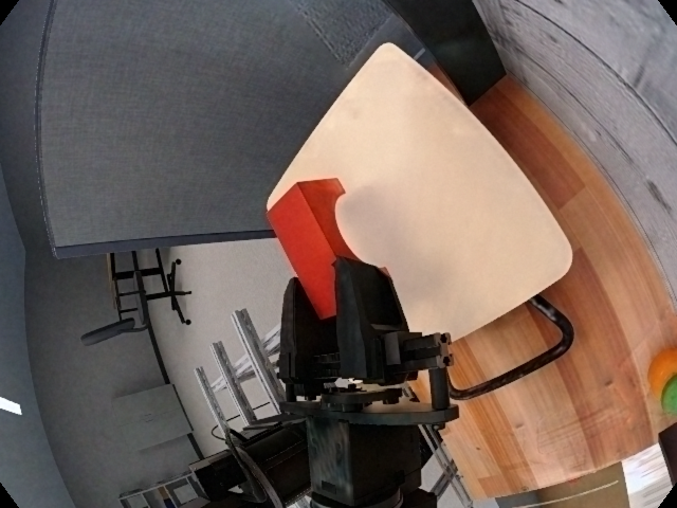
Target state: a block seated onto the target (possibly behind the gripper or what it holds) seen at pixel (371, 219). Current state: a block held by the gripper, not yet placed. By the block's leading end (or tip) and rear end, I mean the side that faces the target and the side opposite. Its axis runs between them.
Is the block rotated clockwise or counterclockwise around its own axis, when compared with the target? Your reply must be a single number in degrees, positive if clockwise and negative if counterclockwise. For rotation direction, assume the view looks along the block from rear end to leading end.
+10
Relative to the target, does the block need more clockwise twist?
No.
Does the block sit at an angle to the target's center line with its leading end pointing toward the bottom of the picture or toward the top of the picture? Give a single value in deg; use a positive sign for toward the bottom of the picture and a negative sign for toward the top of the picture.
-10
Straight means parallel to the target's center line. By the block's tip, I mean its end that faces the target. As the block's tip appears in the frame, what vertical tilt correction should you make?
Tip tilted down
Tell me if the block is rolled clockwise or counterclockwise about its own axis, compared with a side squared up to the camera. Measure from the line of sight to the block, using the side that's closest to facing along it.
counterclockwise
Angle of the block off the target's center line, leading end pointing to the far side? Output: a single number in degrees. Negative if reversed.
+4
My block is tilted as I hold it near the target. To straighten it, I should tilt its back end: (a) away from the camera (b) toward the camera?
a
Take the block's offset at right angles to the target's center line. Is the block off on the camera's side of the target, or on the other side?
the other side
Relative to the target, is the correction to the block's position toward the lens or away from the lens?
Toward the lens
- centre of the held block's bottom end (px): [347, 240]
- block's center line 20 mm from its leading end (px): [322, 250]
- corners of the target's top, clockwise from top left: [386, 37], [586, 270], [350, 386], [261, 200]
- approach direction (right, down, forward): [0.67, -0.10, 0.74]
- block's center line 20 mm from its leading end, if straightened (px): [320, 242]
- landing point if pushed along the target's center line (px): [359, 238]
